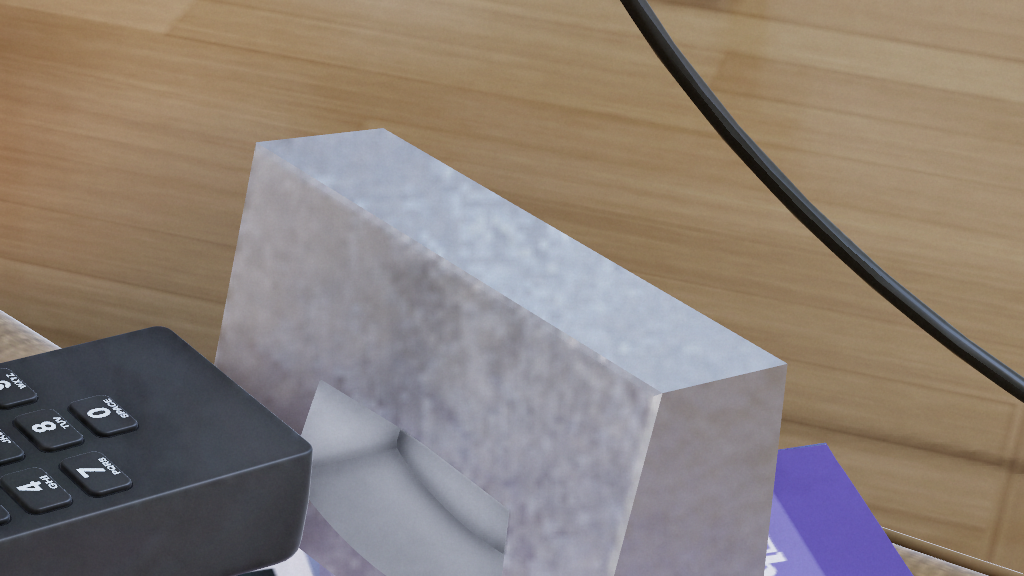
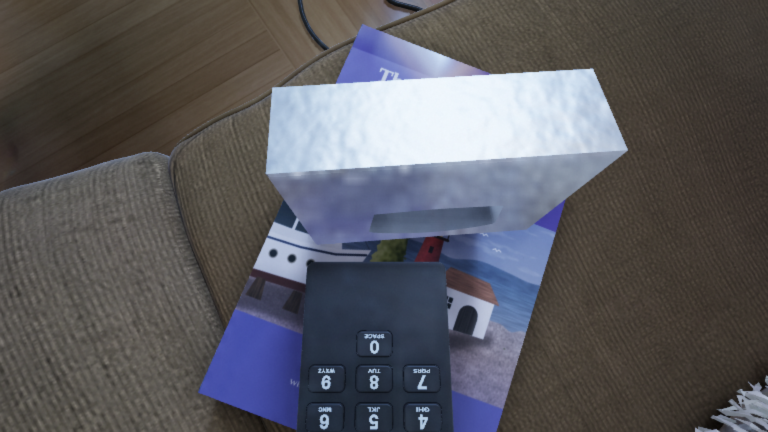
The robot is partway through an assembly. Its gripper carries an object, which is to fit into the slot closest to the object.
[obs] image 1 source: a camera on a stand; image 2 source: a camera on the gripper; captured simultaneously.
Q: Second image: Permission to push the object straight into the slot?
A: No. Swing the object's back end 5° right and 5° to the near side, pivoting on its leading end. Move the object 0.022 m right and 0.004 m to the far side. Then push it straight in.
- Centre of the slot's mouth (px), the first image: (397, 505)
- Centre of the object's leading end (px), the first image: (237, 443)
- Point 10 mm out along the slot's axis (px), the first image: (348, 518)
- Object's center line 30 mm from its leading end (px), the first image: (67, 488)
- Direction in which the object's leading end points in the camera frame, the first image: [0.77, -0.19, 0.61]
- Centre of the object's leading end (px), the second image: (377, 263)
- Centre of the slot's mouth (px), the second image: (434, 221)
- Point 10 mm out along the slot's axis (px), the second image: (438, 247)
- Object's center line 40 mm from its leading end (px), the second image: (376, 393)
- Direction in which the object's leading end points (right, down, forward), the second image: [0.00, -0.96, 0.27]
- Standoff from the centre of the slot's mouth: 0.015 m
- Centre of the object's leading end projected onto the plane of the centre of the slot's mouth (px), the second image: (374, 223)
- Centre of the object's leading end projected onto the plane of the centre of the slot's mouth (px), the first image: (309, 427)
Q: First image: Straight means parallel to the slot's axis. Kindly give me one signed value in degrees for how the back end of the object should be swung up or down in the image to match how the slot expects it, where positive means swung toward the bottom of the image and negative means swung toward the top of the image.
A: -2°
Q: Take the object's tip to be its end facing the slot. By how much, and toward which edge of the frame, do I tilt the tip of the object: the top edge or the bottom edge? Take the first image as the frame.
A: 2° toward the bottom edge
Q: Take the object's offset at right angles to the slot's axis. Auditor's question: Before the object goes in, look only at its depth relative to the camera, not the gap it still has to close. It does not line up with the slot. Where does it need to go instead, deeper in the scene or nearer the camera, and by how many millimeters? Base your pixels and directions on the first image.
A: Nearer the camera, 17 mm
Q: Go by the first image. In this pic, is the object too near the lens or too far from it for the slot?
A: Too far
